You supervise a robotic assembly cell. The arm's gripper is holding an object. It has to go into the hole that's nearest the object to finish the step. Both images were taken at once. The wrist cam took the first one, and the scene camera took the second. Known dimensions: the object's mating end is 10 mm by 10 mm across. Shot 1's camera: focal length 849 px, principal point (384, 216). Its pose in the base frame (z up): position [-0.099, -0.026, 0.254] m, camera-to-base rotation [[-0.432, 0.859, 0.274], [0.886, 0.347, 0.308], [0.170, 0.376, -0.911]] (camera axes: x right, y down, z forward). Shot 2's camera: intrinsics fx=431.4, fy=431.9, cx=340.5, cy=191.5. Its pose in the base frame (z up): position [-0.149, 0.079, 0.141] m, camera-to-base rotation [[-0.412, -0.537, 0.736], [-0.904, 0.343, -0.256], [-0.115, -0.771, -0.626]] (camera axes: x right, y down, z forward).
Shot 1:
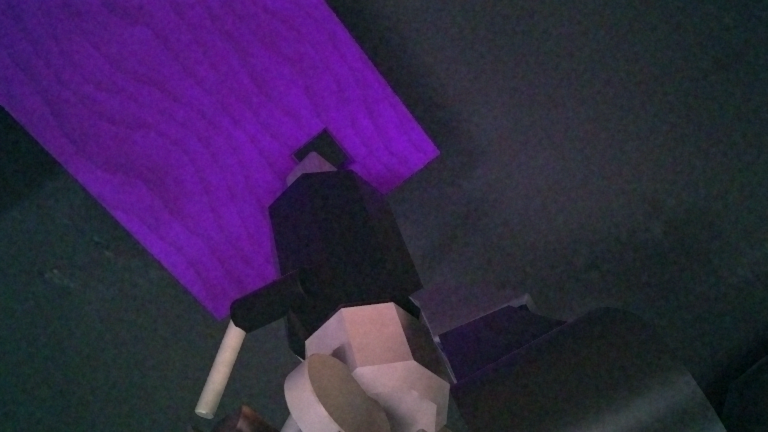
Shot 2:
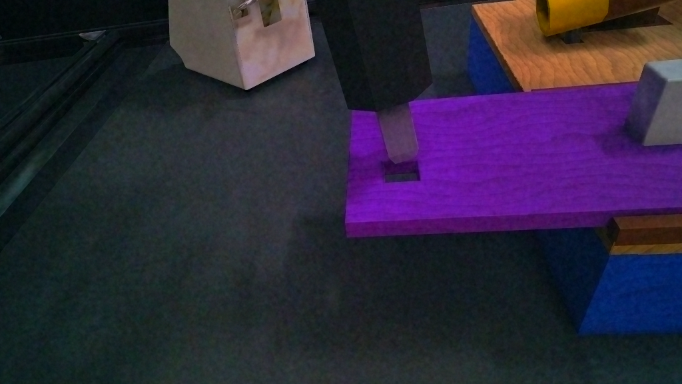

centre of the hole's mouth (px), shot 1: (321, 160)
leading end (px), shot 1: (312, 168)
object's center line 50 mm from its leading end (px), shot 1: (348, 292)
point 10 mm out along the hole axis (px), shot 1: (326, 173)
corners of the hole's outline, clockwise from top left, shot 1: (288, 157), (326, 128), (354, 163), (317, 191)
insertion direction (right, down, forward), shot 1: [-0.17, -0.38, 0.91]
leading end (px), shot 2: (403, 156)
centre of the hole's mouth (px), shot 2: (400, 169)
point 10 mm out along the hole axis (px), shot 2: (400, 145)
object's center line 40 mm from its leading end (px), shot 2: (374, 39)
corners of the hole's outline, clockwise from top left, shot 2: (383, 160), (417, 158), (420, 179), (383, 181)
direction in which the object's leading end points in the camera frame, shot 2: [0.28, 0.79, 0.54]
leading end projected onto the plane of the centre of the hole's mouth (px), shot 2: (403, 164)
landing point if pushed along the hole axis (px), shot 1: (310, 164)

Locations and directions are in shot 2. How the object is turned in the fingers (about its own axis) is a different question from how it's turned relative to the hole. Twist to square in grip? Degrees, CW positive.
+13.5°

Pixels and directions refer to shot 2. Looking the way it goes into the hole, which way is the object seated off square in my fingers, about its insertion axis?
Counterclockwise

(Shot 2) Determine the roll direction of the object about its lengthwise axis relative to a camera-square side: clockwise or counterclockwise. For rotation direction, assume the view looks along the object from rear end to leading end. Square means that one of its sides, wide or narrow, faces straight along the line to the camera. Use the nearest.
counterclockwise

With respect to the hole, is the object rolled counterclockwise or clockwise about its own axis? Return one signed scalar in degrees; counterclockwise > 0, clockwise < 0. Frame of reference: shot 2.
9.3

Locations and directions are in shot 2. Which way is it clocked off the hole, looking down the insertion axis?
Counterclockwise

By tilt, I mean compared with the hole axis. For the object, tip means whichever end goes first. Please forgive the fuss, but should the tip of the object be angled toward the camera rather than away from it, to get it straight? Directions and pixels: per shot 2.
No

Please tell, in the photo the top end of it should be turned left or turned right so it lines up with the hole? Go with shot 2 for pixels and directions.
right

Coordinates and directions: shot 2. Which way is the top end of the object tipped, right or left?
It's tipped left.

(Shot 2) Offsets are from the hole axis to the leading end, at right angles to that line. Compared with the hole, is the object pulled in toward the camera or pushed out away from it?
Pushed out
